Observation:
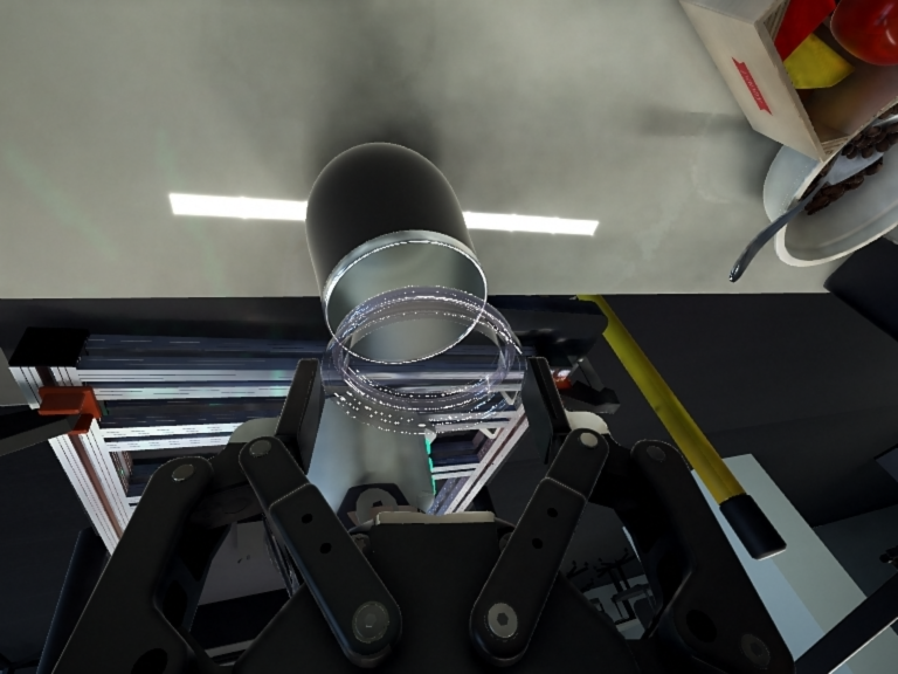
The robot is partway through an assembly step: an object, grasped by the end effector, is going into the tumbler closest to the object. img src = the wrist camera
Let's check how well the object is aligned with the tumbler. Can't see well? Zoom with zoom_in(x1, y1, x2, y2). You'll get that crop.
zoom_in(210, 140, 540, 470)
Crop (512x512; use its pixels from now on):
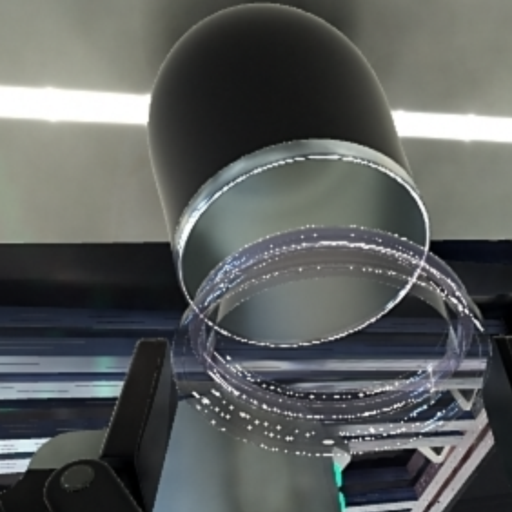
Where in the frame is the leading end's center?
(333, 323)
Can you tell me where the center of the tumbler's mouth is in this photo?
(309, 263)
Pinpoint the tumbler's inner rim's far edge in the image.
(331, 337)
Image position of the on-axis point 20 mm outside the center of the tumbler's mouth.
(322, 309)
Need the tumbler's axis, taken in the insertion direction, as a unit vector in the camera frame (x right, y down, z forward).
[-0.26, -0.71, 0.65]
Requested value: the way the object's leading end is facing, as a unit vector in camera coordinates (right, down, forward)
[-0.05, -0.74, 0.67]
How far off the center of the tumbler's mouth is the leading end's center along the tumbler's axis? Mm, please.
33.6 mm
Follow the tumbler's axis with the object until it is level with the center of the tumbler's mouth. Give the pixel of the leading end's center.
(308, 241)
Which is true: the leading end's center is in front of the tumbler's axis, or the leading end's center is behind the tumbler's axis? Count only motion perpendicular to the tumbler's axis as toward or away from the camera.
In front
